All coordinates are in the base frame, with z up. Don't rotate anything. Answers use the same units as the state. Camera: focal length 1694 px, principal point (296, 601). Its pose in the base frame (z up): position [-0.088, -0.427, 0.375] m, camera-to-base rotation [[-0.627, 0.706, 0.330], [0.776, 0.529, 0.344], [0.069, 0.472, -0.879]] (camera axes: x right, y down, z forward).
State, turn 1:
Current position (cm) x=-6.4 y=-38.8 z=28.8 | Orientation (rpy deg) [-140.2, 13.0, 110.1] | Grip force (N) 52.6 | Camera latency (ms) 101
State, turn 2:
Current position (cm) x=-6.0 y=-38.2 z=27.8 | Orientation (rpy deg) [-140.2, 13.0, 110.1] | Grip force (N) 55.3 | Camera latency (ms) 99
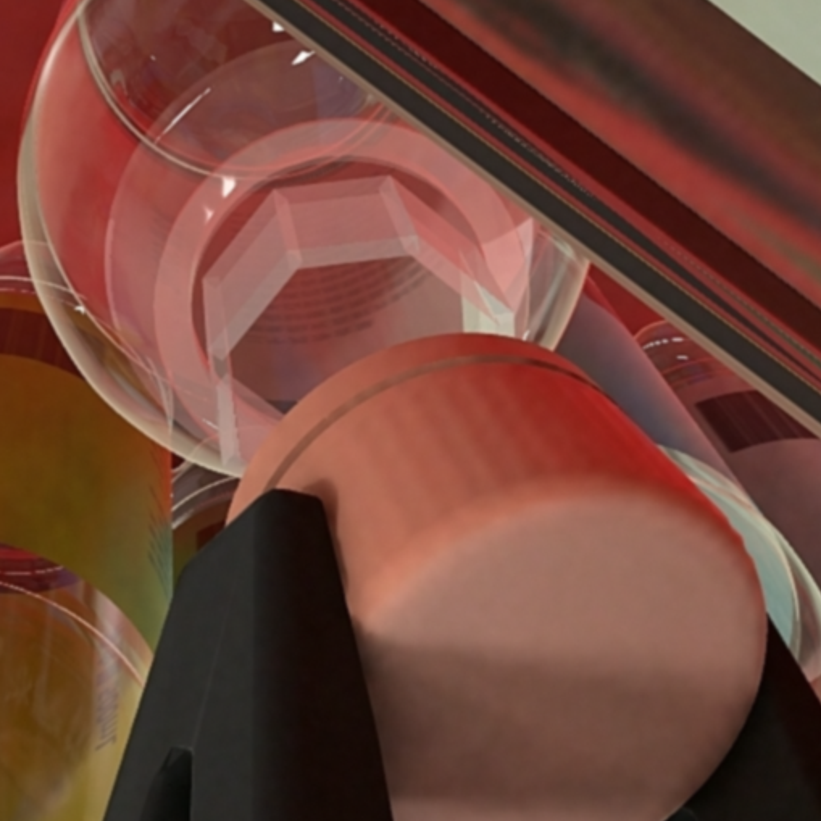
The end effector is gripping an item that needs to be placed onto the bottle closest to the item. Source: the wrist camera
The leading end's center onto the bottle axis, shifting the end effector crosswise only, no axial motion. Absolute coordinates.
x=-6.2 y=-38.7 z=27.8
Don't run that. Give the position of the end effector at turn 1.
x=-6.4 y=-38.8 z=28.8
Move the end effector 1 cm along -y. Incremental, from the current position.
x=0.0 y=-1.0 z=0.0
